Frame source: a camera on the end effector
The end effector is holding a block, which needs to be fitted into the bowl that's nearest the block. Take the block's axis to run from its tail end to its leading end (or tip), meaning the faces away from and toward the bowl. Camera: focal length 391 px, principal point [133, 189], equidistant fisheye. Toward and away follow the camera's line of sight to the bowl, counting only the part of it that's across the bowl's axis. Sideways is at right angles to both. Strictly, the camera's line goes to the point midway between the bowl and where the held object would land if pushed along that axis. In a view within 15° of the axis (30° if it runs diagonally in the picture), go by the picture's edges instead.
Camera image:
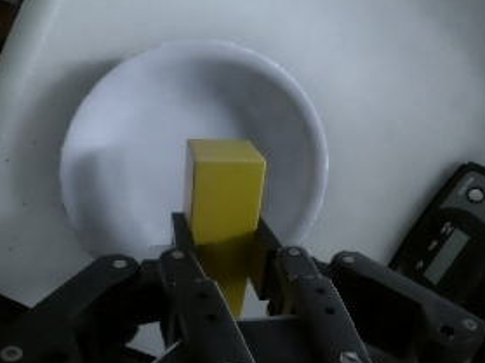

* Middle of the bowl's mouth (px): [199, 183]
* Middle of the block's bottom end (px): [210, 225]
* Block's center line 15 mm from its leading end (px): [216, 242]
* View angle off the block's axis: 31°
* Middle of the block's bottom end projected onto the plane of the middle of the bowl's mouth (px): [204, 208]
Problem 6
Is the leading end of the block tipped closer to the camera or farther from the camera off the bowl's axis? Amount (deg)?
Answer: 3° closer
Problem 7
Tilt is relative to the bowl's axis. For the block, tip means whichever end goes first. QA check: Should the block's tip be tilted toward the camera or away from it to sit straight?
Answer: The tip should be tilted 3° away from the camera.
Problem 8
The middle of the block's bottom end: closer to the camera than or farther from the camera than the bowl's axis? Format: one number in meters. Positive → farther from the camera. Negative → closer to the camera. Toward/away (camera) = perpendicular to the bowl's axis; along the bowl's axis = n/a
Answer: 0.0133
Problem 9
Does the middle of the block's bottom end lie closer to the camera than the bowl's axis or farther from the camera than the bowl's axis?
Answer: Farther
